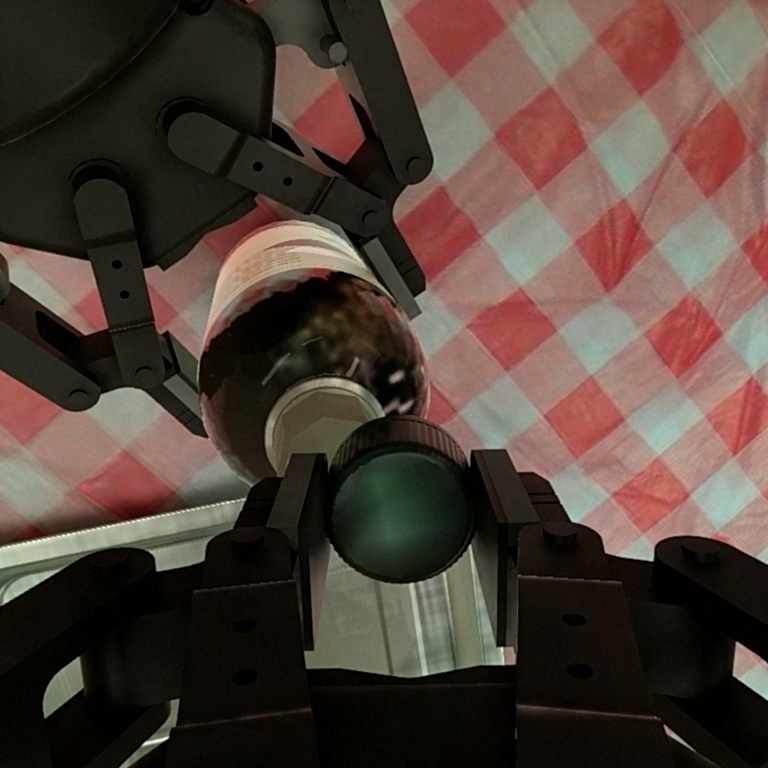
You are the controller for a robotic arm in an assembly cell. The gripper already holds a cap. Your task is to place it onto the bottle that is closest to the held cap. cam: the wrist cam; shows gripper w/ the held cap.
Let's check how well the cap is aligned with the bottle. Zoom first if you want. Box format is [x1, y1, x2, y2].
[230, 310, 610, 690]
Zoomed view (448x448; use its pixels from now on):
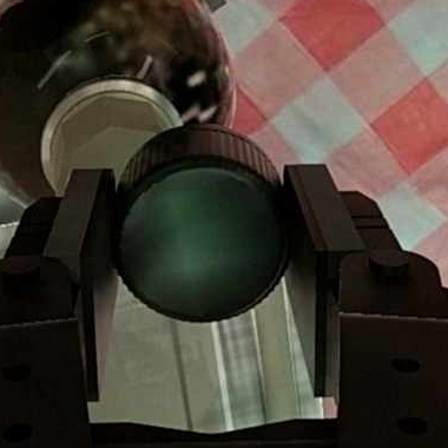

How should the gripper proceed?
Tilt the cap's tail end 8° right and 5° farther from the camera, pivoting on its leading end. Move the cap 11.9 mm left and 5.2 mm closer to the camera. Then push it straight on.
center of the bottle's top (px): [122, 180]
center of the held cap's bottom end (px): [200, 202]
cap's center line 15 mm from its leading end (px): [201, 239]
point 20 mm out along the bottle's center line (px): [135, 230]
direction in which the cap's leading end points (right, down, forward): [0.00, -0.27, 0.96]
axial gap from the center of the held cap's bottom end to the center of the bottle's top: 8.3 mm
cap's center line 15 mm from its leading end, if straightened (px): [216, 242]
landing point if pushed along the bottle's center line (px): [191, 183]
